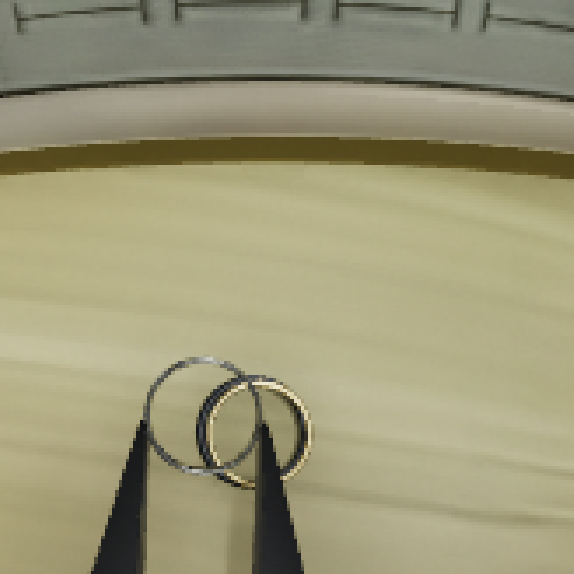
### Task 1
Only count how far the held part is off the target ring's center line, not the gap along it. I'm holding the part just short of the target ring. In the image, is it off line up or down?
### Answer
up
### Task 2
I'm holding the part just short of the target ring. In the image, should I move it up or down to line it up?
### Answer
down
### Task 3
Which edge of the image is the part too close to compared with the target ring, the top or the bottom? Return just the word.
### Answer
top
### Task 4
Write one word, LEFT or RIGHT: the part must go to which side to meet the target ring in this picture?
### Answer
RIGHT
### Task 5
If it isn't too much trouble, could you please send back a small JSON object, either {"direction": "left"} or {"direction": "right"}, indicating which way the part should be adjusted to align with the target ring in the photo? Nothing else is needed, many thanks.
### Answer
{"direction": "right"}
